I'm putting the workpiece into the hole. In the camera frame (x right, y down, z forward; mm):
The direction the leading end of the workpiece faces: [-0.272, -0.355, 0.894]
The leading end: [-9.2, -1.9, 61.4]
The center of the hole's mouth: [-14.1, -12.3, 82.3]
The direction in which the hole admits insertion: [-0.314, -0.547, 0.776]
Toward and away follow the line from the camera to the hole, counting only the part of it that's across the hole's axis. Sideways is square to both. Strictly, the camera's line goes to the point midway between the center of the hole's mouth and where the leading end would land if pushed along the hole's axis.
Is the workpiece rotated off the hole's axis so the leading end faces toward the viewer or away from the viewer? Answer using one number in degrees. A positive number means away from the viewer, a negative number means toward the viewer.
13.1
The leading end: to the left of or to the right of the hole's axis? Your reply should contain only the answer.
Left
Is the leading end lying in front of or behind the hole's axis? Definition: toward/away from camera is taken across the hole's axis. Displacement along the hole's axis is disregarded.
In front
